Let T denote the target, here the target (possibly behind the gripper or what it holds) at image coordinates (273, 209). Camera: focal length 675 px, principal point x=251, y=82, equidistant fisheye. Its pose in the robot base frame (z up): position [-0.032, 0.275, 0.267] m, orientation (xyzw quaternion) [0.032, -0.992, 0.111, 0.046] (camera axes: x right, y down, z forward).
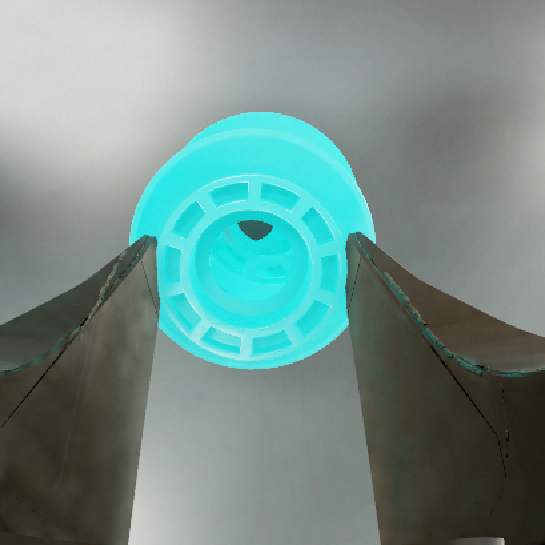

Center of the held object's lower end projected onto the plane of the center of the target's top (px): x=247, y=250
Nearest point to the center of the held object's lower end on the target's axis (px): x=279, y=207

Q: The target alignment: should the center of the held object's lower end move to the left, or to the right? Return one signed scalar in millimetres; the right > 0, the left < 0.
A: 7

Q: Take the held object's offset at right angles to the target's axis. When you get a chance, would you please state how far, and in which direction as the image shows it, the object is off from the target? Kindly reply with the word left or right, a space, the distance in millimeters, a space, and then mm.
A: left 7 mm

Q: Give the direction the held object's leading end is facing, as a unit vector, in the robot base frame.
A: [-0.11, -0.14, -0.98]

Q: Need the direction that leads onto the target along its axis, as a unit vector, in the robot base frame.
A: [0.00, 0.00, -1.00]
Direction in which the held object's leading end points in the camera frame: [0.02, 0.09, 1.00]
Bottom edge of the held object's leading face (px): x=252, y=367

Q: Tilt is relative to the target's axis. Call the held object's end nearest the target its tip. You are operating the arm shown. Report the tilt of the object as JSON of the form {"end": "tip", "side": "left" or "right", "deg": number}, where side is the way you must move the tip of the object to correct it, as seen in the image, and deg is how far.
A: {"end": "tip", "side": "left", "deg": 7}

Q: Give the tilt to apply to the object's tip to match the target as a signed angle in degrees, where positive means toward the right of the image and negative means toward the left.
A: -7°

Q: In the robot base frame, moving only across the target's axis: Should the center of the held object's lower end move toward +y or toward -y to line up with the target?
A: -y

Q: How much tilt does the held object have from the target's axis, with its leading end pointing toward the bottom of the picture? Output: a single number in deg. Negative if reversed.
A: -8

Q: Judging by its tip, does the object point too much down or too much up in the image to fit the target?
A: up
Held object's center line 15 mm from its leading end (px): x=251, y=261

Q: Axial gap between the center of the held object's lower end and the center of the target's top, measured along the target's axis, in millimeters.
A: Hard to tell from nearly end-on: about 2 to 22 mm. A side view would help.

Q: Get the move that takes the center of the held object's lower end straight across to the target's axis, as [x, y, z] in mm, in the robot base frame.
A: [-6.4, -11.6, 0.0]
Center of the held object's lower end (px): x=252, y=251

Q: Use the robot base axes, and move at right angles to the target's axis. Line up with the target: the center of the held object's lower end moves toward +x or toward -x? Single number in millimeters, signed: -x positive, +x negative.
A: 6

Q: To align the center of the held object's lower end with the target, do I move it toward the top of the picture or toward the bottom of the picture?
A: Up

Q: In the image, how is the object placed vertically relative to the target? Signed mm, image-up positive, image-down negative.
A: -11 mm
